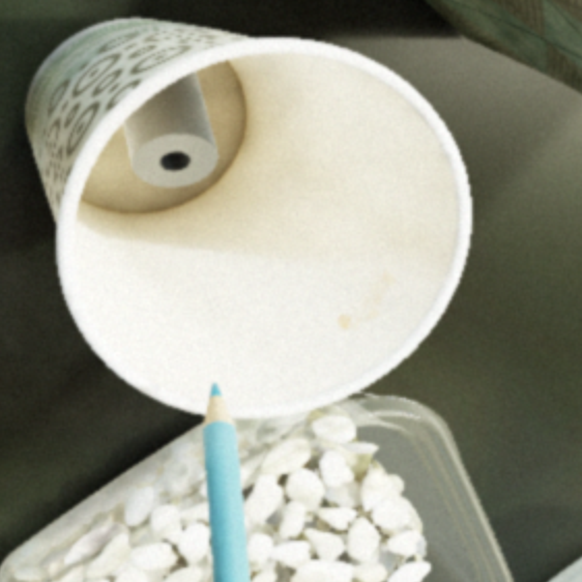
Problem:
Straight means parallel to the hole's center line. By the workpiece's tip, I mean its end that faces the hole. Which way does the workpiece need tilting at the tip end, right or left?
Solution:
Left
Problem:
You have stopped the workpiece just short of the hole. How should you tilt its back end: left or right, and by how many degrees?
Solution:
Right, 3°
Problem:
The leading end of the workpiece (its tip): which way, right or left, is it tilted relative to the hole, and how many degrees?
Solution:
Right, 3°
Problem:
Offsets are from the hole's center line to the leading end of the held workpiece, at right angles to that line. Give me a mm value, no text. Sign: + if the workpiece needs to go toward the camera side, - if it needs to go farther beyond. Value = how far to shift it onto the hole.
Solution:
-9.4
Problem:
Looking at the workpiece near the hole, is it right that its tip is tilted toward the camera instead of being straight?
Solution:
No
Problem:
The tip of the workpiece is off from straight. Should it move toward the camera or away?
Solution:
toward
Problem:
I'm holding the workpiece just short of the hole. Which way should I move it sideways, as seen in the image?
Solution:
Right.
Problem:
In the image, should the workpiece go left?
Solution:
No
